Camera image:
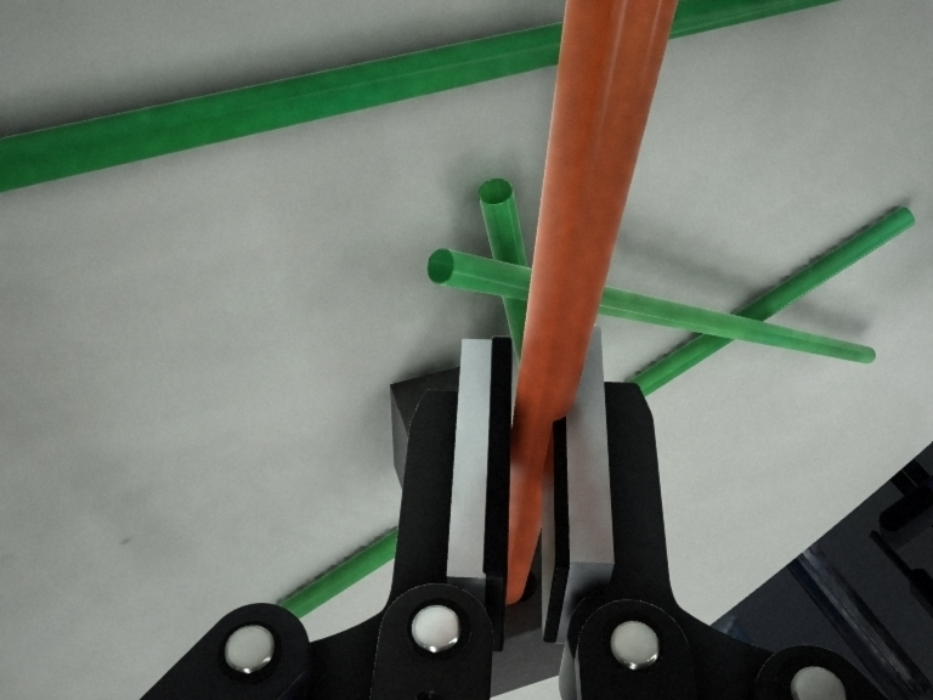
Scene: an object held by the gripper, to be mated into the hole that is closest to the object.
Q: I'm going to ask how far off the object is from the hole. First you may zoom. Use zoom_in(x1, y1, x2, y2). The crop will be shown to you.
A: zoom_in(440, 510, 570, 640)
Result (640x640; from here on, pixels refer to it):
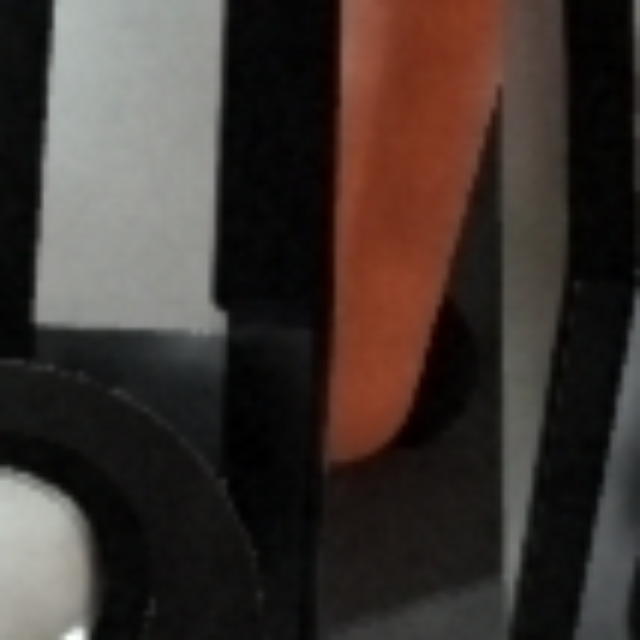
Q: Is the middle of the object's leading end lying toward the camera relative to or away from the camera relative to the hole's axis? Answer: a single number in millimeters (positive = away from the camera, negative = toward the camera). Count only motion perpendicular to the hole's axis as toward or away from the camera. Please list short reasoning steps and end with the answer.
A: Leading end at x=330, y=376, hole at x=384, y=360
Gap along the axis ≈ 0.8 mm
Pushed straight in, it lands at x=329, y=382
Its miss has a component of 34.3 px toward the camera
Scale that way ≈ 21.29 px/mm
Offset = 34.3 / 21.29 = 1.6 mm
Answer: -1.6
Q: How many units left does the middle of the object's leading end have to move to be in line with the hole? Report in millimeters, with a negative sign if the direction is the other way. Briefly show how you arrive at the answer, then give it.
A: Leading end at x=330, y=376, hole at x=384, y=360
Gap along the axis ≈ 0.8 mm
Pushed straight in, it lands at x=329, y=382
Its miss has a component of 49.6 px left
Scale that way ≈ 22.49 px/mm
Offset = 49.6 / 22.49 = 2.2 mm
Answer: -2.2
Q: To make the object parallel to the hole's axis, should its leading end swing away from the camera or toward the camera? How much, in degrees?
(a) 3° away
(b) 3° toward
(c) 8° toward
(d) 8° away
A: c
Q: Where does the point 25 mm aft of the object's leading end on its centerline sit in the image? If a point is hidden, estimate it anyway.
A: x=360, y=222
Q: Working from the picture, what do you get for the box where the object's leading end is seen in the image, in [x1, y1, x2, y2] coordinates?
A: [246, 292, 415, 462]
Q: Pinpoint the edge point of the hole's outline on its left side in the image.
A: x=292, y=339
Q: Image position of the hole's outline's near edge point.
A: x=367, y=448
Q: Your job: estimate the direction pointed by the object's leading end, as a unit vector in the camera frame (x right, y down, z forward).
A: [-0.01, 0.46, 0.89]
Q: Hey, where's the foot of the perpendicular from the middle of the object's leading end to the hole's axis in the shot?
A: x=386, y=353
